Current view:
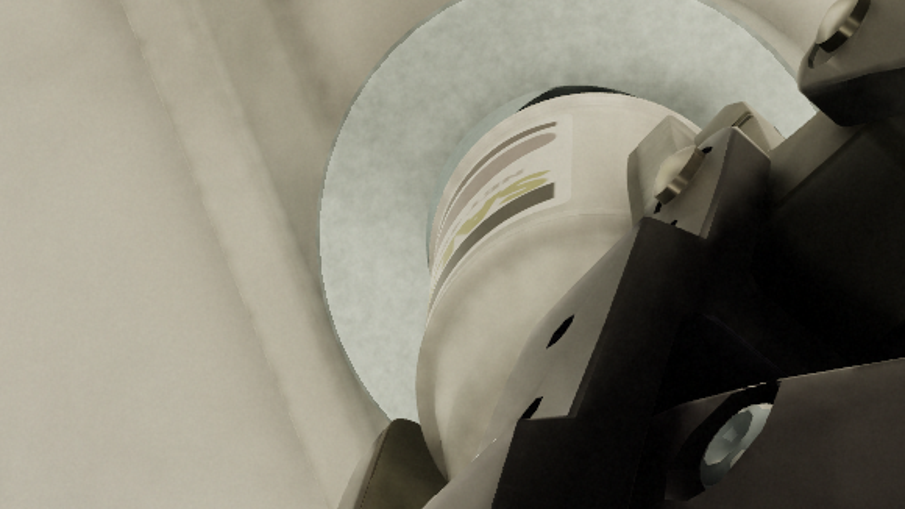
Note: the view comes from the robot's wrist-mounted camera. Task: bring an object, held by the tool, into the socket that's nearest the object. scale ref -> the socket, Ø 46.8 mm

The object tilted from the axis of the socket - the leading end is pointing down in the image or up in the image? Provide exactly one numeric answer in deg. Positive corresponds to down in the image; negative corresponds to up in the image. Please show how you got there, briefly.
Leading end at (596, 252)
10 mm back along its center line: (596, 273)
If it were straight, that would be at (582, 265)
The difference has a component of 9.0 px down in the image
At about 7.45 px/mm, that's 9.0 / 7.45 = 1.2 mm
Its tail end leans asin(1.2 / 10) = 7° that way, so its leading end points up in the image
Answer: -7
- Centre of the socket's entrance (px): (579, 243)
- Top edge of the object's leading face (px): (595, 91)
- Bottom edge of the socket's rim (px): (580, 400)
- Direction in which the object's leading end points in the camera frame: [-0.08, -0.17, 0.98]
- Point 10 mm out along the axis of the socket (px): (565, 254)
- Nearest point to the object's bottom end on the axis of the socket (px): (563, 256)
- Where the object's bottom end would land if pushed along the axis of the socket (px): (610, 239)
